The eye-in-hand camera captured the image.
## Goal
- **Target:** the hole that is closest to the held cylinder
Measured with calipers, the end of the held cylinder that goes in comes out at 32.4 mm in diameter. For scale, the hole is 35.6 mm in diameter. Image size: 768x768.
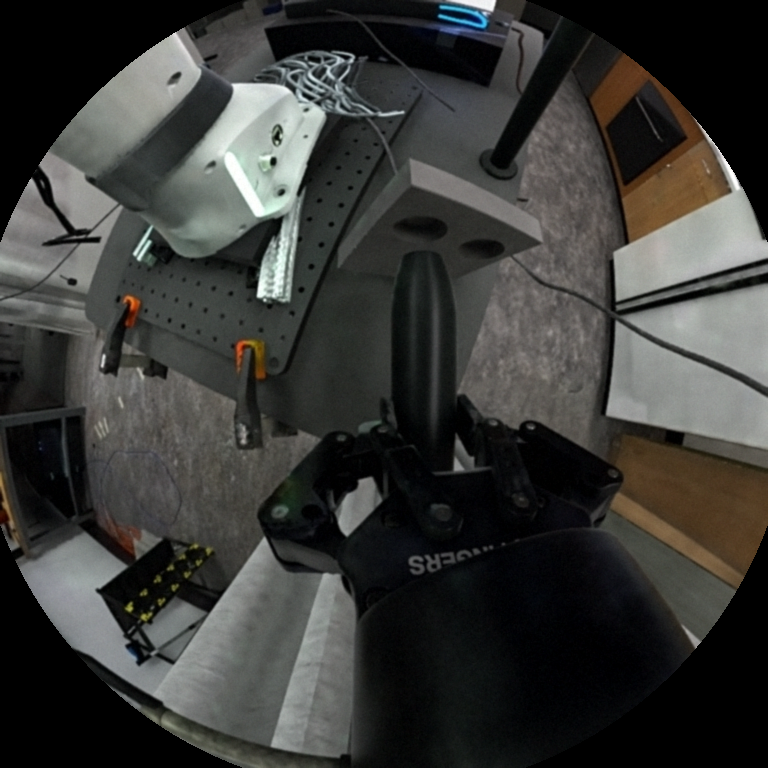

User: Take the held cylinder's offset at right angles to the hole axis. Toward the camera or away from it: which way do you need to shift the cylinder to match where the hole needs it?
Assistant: Away
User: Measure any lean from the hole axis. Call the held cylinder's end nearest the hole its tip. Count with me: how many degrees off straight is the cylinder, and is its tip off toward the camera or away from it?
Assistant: 4.2 degrees, toward the camera.
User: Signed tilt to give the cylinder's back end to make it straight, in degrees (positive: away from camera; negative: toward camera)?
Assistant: -4.2°
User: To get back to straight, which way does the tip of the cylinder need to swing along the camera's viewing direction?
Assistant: Away from the camera
